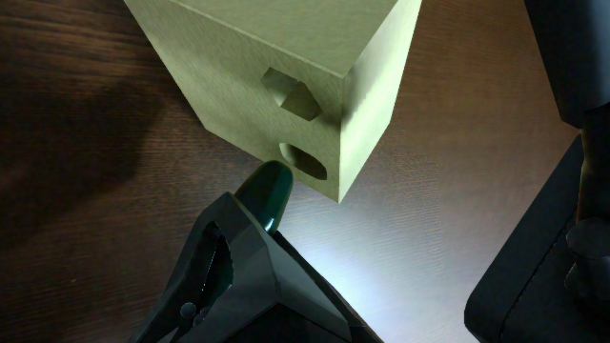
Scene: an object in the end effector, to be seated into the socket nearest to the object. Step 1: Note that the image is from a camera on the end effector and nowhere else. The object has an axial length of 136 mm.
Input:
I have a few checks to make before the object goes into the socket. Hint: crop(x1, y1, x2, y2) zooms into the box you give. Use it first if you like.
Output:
crop(170, 80, 420, 330)
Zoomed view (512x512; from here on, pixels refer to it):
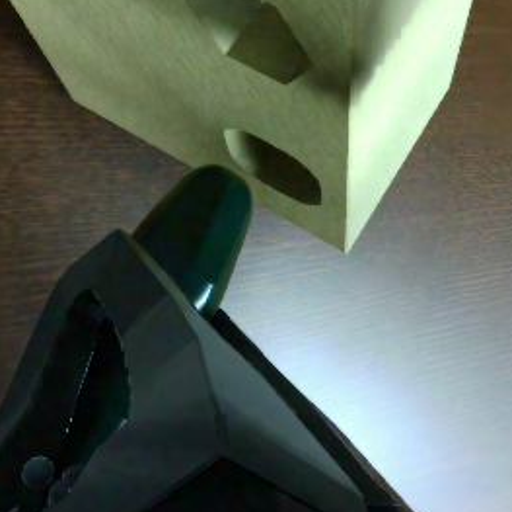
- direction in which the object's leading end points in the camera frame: [0.44, -0.82, 0.37]
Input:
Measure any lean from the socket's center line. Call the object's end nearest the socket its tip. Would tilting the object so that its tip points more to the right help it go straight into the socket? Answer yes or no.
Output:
yes
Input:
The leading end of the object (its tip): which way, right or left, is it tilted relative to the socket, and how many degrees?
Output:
Left, 5.2°
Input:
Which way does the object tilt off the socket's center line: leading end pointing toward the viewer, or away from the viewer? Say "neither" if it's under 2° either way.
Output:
away
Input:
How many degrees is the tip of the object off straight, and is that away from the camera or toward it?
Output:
4.6°, away from the camera
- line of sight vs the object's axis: 69.0°
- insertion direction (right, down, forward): [0.53, -0.79, 0.30]
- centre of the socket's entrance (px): (273, 168)
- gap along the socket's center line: 3 mm
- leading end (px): (230, 172)
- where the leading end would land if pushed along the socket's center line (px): (238, 161)
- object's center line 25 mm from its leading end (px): (166, 286)
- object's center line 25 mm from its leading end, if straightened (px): (154, 281)
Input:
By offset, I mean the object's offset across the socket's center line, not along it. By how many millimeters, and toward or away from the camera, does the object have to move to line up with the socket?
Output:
8 mm toward the camera.
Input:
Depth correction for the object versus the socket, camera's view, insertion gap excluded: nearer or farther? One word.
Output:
nearer
